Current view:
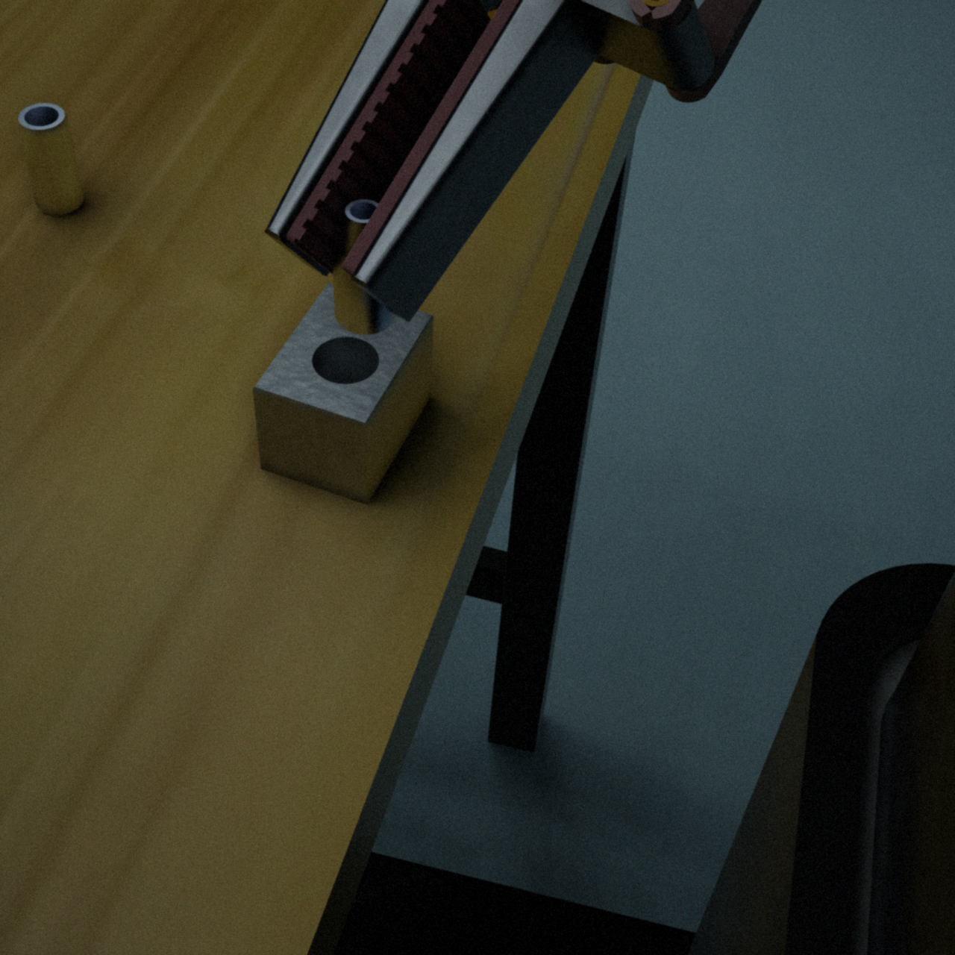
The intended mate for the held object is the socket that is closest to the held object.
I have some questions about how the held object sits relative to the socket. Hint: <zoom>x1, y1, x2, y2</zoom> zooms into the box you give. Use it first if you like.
<zoom>120, 170, 450, 500</zoom>
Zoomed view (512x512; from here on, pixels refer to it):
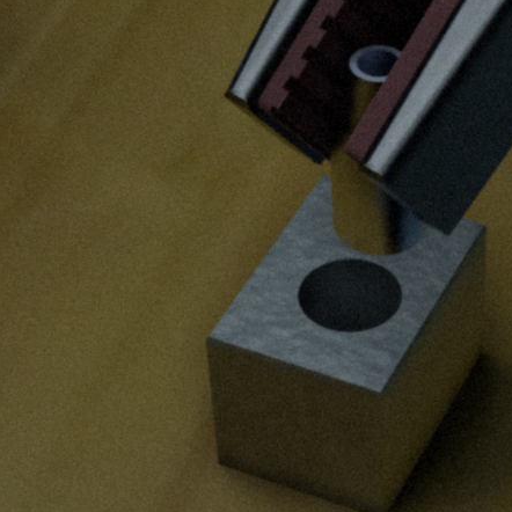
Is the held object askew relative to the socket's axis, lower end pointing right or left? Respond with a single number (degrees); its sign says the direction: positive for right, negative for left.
0
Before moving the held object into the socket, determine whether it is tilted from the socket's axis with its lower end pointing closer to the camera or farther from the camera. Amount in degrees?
closer, 1°
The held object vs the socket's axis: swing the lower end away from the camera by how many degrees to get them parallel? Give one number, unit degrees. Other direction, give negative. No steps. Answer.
1
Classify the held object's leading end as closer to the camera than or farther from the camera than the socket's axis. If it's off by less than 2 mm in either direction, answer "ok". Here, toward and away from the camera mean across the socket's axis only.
closer
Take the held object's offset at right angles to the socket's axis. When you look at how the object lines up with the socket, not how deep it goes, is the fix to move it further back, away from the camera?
Yes
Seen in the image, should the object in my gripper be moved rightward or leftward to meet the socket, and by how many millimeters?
Leftward, 4.1 mm
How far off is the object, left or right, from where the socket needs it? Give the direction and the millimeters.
4.1 mm right
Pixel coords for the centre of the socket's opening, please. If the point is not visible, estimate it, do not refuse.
(350, 294)
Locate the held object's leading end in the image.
(380, 225)
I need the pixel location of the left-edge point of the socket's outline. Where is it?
(297, 295)
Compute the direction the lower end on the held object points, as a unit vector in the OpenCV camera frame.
[-0.05, 0.66, 0.75]
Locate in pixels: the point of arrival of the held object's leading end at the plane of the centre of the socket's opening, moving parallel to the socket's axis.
(382, 323)
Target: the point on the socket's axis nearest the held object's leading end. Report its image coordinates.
(347, 196)
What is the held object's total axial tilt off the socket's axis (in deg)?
1°
